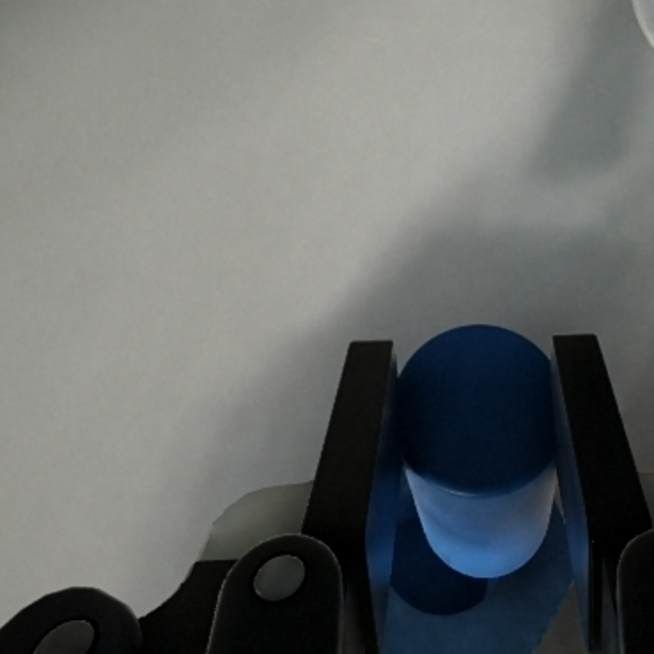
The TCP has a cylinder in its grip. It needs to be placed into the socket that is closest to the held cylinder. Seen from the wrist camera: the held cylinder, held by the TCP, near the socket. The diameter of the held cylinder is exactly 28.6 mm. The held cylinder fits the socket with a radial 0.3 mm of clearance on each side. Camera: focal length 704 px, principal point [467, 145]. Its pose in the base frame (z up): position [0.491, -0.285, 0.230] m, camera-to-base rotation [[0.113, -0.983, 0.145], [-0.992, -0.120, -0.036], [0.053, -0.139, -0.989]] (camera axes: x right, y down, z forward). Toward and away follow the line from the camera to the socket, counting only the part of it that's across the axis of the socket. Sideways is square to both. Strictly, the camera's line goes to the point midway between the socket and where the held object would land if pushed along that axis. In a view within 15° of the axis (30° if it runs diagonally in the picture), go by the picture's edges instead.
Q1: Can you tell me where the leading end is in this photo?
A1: [485, 505]
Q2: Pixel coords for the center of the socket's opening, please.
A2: [443, 539]
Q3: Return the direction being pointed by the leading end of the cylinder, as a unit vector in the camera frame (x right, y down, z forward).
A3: [0.04, 0.67, 0.74]
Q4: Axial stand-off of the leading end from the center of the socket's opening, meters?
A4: Can't tell exactly when looking along the axis: about 0.000 to 0.018 m. A side view would settle it.
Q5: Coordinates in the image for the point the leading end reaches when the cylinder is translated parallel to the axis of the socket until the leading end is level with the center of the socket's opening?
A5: [479, 519]
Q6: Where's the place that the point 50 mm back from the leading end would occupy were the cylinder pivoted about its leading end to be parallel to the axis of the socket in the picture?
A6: [522, 416]
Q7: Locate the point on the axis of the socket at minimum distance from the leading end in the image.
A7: [447, 525]
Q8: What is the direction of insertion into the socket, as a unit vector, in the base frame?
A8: [-0.57, 0.00, -0.82]
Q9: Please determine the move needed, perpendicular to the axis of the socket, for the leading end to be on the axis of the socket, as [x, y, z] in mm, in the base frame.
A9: [-4.0, 8.0, 2.8]
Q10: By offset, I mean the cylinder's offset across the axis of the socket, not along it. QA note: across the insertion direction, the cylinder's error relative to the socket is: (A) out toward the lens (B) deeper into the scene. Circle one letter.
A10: B
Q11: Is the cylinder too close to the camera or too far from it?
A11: Too far
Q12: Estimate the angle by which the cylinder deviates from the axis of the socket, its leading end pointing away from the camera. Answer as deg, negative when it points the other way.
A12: 4
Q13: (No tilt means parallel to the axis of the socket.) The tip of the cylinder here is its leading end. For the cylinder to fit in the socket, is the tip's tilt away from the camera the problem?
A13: Yes
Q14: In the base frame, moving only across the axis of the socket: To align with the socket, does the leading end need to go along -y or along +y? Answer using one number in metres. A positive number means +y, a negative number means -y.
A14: 0.008
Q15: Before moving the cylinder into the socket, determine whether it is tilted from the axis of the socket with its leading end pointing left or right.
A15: Right
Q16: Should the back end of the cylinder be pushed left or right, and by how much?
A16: Right, 7°
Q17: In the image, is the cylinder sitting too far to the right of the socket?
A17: Yes
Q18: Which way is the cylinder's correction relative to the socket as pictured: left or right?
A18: Left
